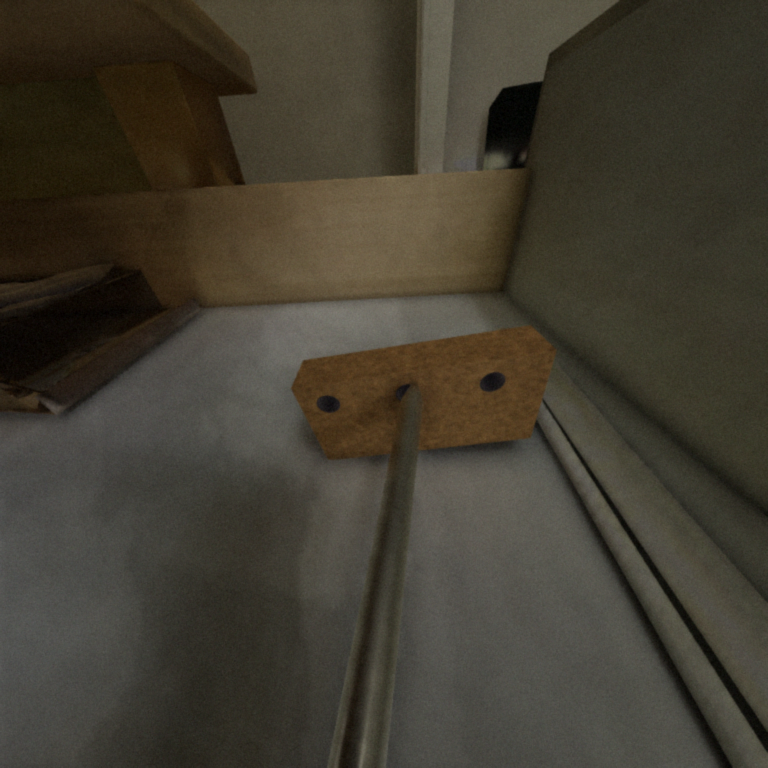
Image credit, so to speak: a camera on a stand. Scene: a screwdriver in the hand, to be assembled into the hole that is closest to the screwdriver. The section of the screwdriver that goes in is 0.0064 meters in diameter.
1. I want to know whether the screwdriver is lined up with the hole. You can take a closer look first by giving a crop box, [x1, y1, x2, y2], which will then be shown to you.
[350, 320, 520, 490]
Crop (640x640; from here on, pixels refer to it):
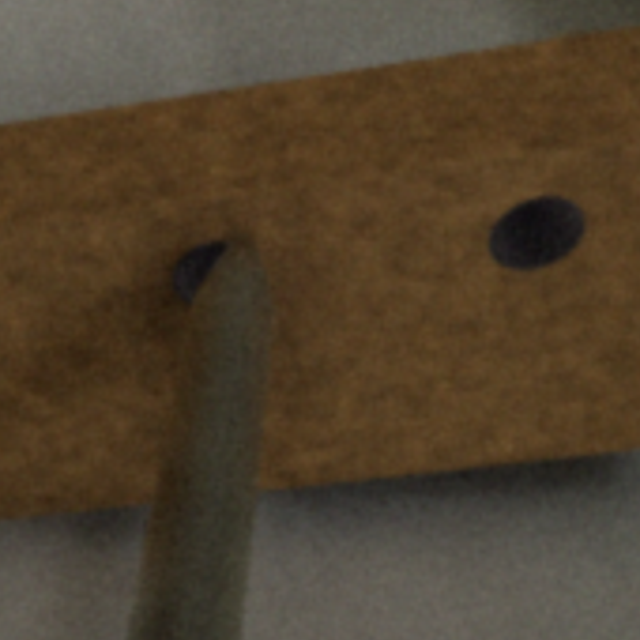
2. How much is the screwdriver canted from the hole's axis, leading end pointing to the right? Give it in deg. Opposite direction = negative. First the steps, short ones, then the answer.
Leading end at (243, 242)
30 mm back along its center line: (197, 561)
If it were straight, that would be at (297, 563)
The difference has a component of 98.6 px to the left
At about 17.04 px/mm, that's 98.6 / 17.04 = 5.8 mm
Its tail end leans asin(5.8 / 30) = 11° that way, so its leading end points to the right
Answer: 11
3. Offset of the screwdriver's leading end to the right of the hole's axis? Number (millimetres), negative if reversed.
2.6
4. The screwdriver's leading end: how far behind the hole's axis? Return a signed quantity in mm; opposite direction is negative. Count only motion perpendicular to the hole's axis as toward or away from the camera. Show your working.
Leading end at (243, 242), hole at (217, 277)
Gap along the axis ≈ 1.6 mm
Pushed straight in, it lands at (241, 230)
Its miss has a component of 42.9 px toward the viewer
Scale that way ≈ 8.89 px/mm
Offset = 42.9 / 8.89 = 4.8 mm
Answer: -4.8
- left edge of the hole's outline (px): (176, 283)
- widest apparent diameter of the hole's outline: 84 px
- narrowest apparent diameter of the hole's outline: 62 px
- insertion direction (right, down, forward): [-0.01, -0.63, 0.78]
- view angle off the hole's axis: 41°
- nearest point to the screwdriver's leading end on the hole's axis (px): (219, 289)
